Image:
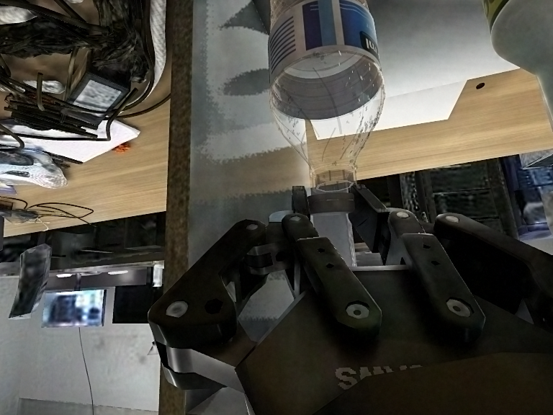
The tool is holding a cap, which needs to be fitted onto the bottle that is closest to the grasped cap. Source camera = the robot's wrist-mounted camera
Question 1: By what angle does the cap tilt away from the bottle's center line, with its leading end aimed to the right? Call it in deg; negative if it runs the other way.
1.8

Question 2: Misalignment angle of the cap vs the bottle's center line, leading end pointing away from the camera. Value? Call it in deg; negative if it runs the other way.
-8.0

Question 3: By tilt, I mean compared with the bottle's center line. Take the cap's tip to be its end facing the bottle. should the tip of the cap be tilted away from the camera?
yes
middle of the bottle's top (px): [334, 186]
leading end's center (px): [329, 196]
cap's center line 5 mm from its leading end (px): [329, 205]
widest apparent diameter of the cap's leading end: 49 px
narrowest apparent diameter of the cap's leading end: 6 px
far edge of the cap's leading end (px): [329, 199]
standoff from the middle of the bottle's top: 5.4 mm
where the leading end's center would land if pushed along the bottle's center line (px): [328, 186]
